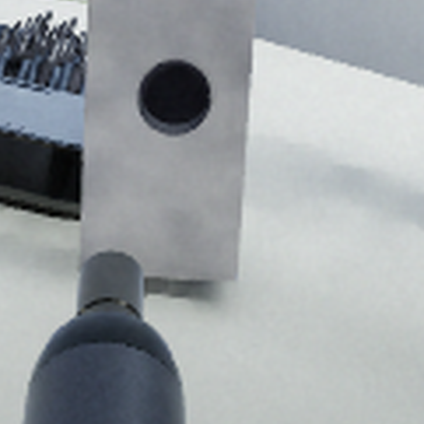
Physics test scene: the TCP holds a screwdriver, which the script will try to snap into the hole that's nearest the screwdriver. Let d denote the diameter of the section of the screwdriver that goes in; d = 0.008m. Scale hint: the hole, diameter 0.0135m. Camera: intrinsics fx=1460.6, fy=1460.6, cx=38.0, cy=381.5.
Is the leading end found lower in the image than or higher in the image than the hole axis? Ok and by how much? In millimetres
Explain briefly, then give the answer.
Leading end at (111, 276), hole at (174, 98)
Gap along the axis ≈ 105.7 mm
Pushed straight in, it lands at (145, 138)
Its miss has a component of 40.9 px toward the bottom of the picture
Scale that way ≈ 5.53 px/mm
Offset = 40.9 / 5.53 = 7.4 mm
Final answer: lower, 7.4 mm
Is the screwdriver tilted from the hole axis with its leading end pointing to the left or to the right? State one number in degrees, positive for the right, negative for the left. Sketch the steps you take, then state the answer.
Leading end at (111, 276)
20 mm back along its center line: (106, 380)
If it were straight, that would be at (99, 323)
The difference has a component of 6.5 px to the right
At about 9.72 px/mm, that's 6.5 / 9.72 = 0.7 mm
Its rear end leans asin(0.7 / 20) = 2° that way, so its leading end points to the left
Final answer: -2
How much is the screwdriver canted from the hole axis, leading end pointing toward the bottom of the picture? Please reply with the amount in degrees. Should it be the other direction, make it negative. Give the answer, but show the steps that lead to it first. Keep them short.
Leading end at (111, 276)
20 mm back along its center line: (106, 380)
If it were straight, that would be at (99, 323)
The difference has a component of 60.1 px toward the bottom of the picture
At about 9.31 px/mm, that's 60.1 / 9.31 = 6.5 mm
Its rear end leans asin(6.5 / 20) = 19° that way, so its leading end points toward the top of the picture
Final answer: -19
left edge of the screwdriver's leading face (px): (77, 276)
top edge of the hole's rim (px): (175, 59)
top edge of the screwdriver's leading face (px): (111, 247)
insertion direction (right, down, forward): [0.11, -0.31, 0.95]
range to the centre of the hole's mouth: 27.1 cm
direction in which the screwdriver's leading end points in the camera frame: [0.07, -0.60, 0.80]
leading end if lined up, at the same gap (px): (157, 213)
